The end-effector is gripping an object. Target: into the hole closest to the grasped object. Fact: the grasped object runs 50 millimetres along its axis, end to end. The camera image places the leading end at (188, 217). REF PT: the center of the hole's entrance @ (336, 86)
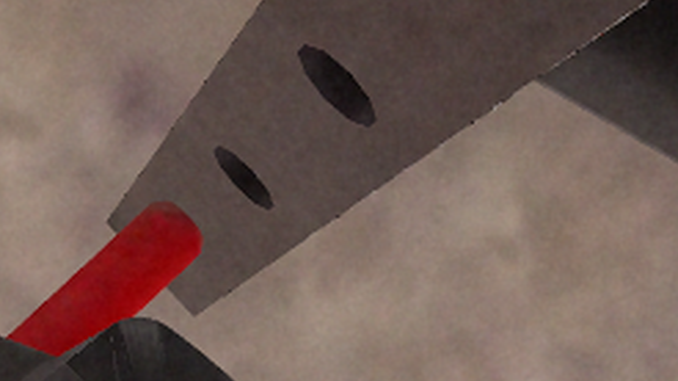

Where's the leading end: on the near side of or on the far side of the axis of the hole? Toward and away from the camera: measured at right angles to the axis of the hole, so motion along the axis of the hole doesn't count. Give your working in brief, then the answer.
Leading end at (188, 217), hole at (336, 86)
Gap along the axis ≈ 16.7 mm
Pushed straight in, it lands at (327, 88)
Its miss has a component of 8.3 px to the far side
Scale that way ≈ 3.93 px/mm
Offset = 8.3 / 3.93 = 2.1 mm
So: Far side
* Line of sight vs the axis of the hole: 71 degrees
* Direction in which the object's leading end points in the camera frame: [0.73, -0.67, 0.15]
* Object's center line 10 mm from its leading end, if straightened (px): (103, 296)
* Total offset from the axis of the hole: 2.1 mm
